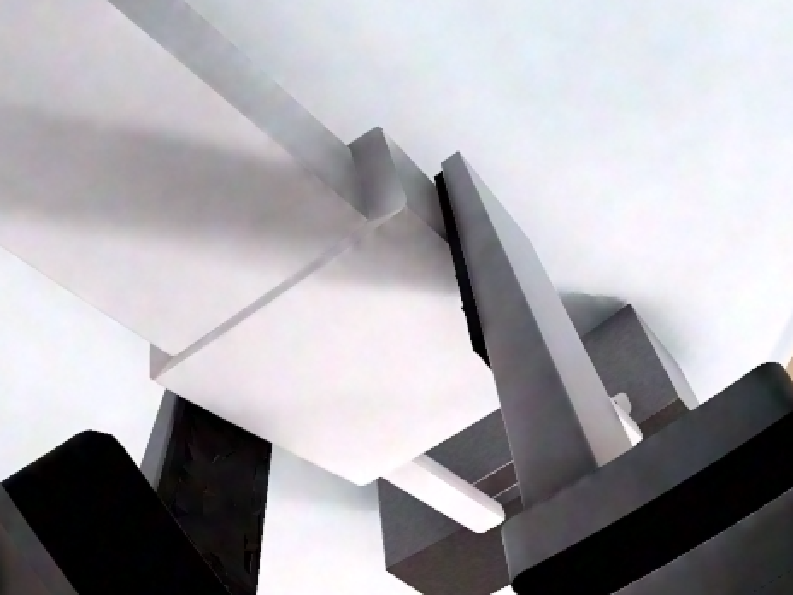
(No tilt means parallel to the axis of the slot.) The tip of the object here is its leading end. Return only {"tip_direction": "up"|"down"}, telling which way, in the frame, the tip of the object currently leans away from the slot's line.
{"tip_direction": "up"}

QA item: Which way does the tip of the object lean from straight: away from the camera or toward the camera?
The tip leans 10.3° away from the camera.

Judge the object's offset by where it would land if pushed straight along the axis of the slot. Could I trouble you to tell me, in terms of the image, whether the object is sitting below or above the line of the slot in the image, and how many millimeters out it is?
Below, 1.1 mm

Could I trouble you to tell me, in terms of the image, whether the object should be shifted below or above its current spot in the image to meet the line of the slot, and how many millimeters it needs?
Above, 1.1 mm

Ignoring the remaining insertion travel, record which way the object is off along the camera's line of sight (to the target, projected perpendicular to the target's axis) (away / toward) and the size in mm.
Toward, 11.7 mm
